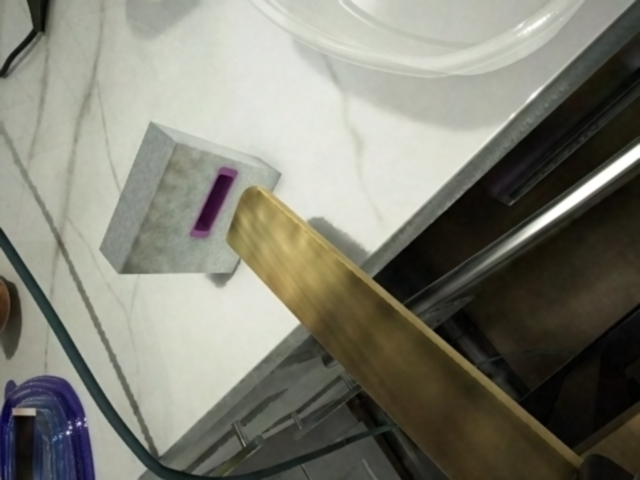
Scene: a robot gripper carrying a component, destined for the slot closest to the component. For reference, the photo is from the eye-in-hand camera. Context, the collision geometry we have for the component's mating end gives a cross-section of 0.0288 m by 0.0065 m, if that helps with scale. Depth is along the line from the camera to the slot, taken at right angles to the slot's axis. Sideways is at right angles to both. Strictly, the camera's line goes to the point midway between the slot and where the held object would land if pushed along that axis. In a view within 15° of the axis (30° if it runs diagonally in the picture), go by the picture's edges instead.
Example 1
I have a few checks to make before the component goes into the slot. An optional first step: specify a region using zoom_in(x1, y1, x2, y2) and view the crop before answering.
zoom_in(40, 70, 380, 410)
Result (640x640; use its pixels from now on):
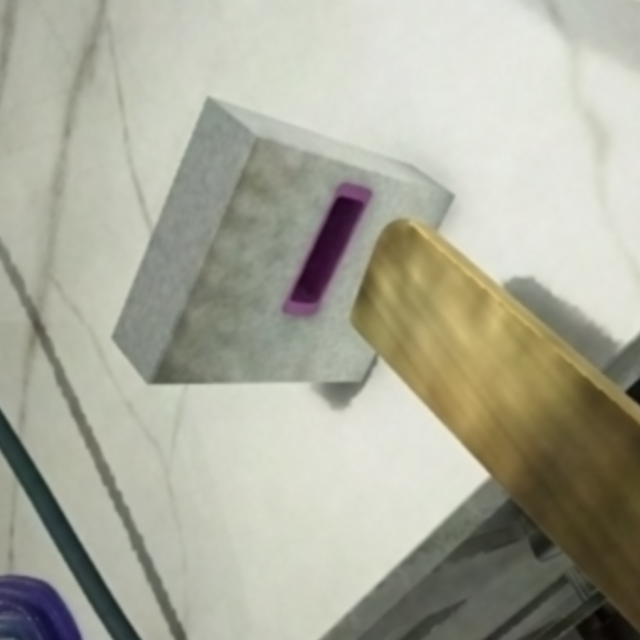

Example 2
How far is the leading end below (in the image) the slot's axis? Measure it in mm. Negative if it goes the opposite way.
-6.0

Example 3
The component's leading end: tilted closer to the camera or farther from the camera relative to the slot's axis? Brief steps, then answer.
If it were straight, the component would be seen about 50° from end-on
It's seen about 35° from end-on
Its rear end leans 50 - 35 = 15° closer to the camera, so its leading end points farther from the camera
Answer: farther

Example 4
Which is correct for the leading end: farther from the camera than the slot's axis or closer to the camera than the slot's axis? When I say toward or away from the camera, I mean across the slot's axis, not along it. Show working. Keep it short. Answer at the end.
Leading end at (378, 263), slot at (327, 251)
Gap along the axis ≈ 31.0 mm
Pushed straight in, it lands at (303, 200)
Its miss has a component of 51.6 px closer to the camera
Scale that way ≈ 2.89 px/mm
Offset = 51.6 / 2.89 = 17.9 mm
Answer: closer

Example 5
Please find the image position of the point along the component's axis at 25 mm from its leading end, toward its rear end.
(428, 314)

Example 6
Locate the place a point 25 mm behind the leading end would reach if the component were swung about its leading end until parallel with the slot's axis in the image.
(448, 321)
